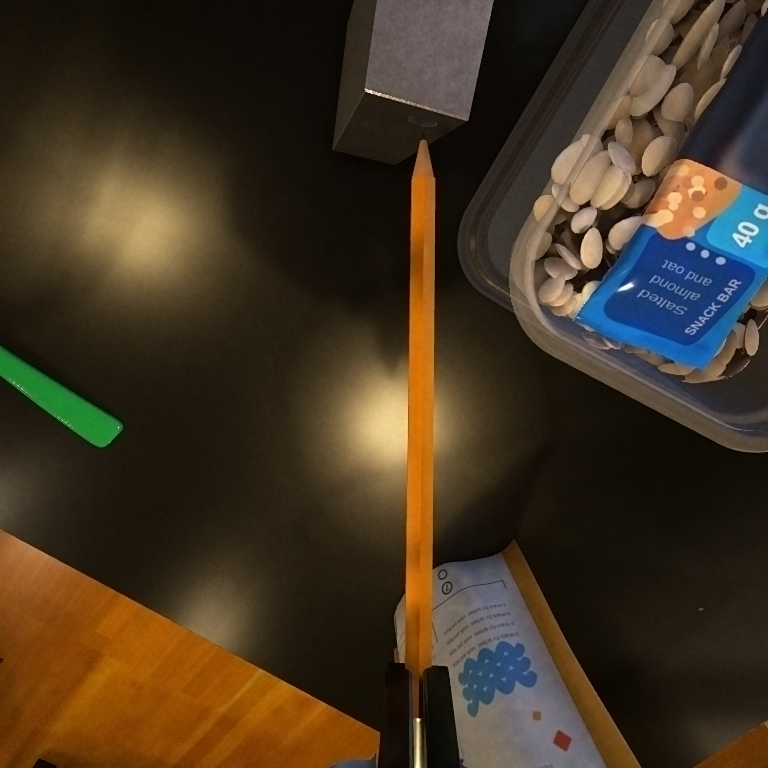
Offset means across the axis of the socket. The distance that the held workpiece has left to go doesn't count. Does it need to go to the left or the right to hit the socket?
left

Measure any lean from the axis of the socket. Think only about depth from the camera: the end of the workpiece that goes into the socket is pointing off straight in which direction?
Away from the camera

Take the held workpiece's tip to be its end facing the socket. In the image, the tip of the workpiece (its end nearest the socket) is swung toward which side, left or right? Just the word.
left

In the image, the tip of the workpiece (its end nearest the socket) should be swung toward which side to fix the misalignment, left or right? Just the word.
right

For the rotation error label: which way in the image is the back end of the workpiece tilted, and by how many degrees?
Right, 9°
